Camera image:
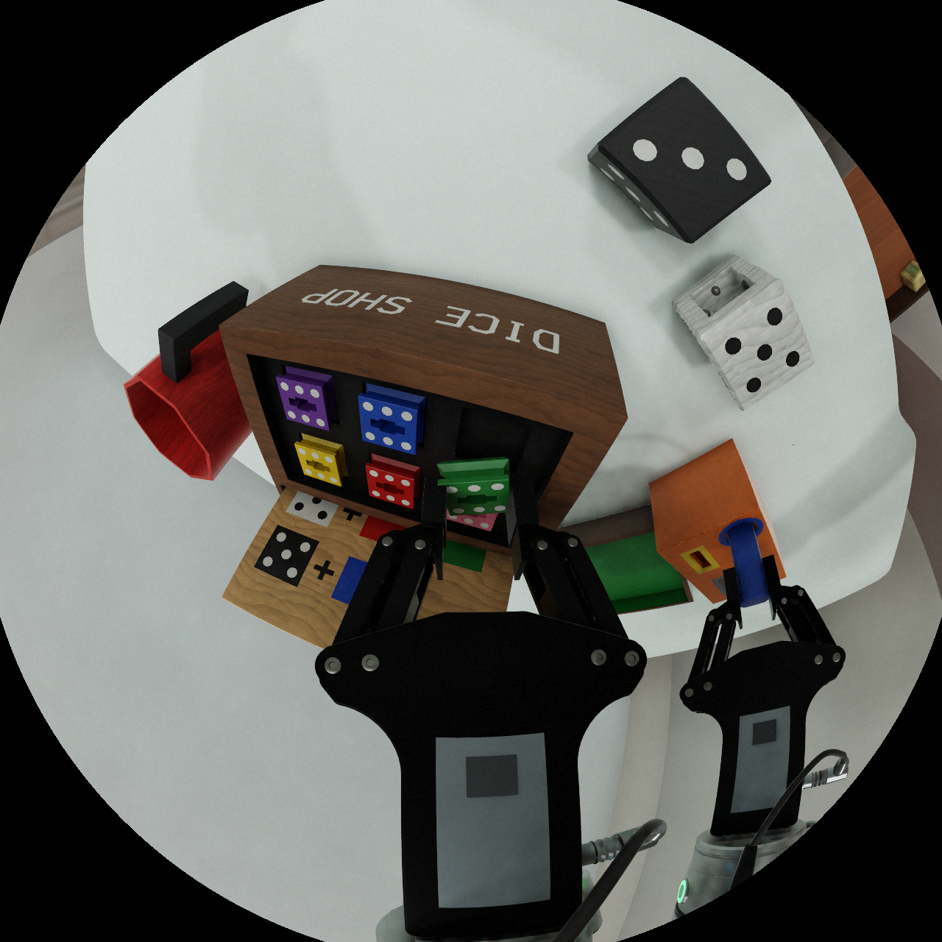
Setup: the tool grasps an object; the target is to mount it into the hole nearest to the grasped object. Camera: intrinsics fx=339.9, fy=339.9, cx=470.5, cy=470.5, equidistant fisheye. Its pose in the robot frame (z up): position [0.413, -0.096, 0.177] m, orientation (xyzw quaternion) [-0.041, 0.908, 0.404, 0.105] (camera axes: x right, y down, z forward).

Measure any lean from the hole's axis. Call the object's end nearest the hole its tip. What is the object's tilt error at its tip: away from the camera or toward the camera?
The tip is off by 6° toward the camera.
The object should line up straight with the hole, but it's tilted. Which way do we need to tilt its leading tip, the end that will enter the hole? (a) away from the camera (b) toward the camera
a
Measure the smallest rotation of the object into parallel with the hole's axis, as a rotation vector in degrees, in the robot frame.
[8, 13, 0]
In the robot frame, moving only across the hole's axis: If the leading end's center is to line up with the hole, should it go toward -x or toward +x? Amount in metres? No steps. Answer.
-x, 0.003 m
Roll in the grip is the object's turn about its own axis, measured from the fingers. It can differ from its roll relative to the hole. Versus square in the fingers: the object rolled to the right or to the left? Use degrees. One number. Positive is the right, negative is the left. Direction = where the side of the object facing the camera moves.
-10
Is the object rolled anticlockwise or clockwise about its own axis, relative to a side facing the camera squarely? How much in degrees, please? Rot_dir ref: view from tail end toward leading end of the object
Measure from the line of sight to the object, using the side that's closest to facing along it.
Anticlockwise, 6 degrees
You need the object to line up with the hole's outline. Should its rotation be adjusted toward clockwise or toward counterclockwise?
It should be adjusted toward clockwise.
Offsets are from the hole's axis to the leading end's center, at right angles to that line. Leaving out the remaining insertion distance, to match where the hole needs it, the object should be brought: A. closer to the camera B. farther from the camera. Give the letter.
A
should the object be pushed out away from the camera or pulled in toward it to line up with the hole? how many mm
pulled in toward the camera, 7 mm
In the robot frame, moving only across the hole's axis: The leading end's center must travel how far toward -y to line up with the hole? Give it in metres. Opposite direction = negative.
+0.006
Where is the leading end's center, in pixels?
(476, 475)
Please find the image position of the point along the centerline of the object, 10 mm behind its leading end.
(476, 497)
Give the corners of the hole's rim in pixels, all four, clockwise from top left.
(462, 406), (534, 426), (515, 473), (453, 456)
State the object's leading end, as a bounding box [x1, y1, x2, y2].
[439, 454, 508, 492]
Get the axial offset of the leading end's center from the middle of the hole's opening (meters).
0.013 m
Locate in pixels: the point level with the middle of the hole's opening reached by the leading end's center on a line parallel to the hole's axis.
(483, 451)
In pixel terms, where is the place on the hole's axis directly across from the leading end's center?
(484, 465)
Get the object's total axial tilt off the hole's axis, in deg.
15 degrees
